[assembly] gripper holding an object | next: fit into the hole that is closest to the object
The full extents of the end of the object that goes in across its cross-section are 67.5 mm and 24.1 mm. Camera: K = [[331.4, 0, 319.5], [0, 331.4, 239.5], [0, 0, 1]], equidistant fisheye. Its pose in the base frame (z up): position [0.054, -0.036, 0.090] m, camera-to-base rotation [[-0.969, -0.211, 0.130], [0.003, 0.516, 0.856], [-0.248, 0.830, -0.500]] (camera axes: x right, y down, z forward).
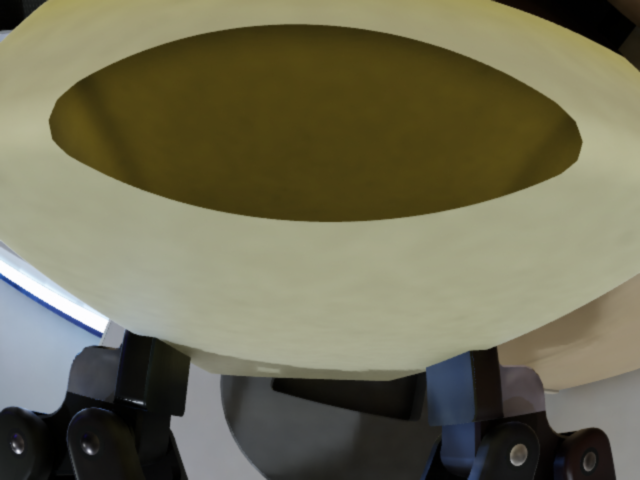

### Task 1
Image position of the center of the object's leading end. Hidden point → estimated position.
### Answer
[301, 348]
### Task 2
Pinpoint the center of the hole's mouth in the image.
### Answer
[353, 379]
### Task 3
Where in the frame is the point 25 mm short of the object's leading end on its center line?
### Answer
[303, 333]
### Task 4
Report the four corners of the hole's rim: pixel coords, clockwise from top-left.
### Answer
[285, 332], [429, 366], [419, 422], [268, 389]
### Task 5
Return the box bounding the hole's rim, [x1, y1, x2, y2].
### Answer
[268, 332, 429, 422]
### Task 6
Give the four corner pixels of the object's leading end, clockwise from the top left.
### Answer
[214, 312], [389, 321], [391, 380], [207, 372]
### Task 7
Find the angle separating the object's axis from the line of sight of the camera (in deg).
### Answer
10.1
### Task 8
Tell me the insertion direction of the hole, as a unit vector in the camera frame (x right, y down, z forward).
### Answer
[-0.08, 0.50, 0.86]
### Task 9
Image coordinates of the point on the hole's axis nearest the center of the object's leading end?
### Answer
[369, 370]
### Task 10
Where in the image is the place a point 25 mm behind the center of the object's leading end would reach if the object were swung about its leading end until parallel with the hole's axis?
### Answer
[303, 332]
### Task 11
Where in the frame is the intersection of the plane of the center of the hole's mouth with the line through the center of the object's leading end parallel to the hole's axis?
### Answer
[299, 362]
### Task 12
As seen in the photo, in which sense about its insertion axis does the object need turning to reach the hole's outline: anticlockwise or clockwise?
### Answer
clockwise
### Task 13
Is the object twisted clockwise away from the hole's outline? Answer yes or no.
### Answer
No
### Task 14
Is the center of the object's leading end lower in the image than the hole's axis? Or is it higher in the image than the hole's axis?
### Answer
Higher
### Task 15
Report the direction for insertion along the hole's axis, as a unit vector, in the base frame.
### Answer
[0.09, 1.00, 0.00]
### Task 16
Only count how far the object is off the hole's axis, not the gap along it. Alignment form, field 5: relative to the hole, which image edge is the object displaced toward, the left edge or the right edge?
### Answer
Left edge
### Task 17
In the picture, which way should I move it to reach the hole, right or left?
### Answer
right
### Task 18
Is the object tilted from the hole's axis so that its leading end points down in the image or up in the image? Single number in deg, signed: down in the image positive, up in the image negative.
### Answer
-1.0
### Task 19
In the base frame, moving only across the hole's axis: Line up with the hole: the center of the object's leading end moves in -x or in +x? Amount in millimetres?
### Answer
25.9 mm -x
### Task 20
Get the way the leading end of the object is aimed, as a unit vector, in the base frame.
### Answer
[0.09, 1.00, -0.02]
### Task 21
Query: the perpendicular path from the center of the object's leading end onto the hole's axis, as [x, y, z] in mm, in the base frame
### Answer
[-25.9, 2.3, 1.7]
